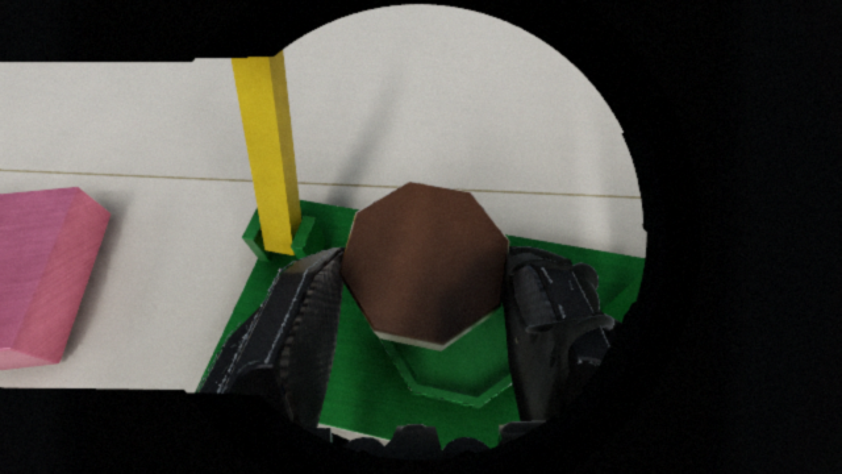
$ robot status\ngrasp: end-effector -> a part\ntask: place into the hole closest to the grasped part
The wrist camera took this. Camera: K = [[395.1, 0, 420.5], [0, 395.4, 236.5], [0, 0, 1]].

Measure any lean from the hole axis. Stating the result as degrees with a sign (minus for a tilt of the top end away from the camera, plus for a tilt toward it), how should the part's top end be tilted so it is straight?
-10°
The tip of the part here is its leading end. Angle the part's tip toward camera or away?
toward
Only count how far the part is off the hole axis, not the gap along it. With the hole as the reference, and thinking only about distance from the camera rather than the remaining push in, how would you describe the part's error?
Further from the camera than the target
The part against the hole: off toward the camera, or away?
away
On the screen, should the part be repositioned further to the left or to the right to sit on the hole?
It should be repositioned further to the right.
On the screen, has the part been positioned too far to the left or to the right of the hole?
It has been positioned too far to the left.
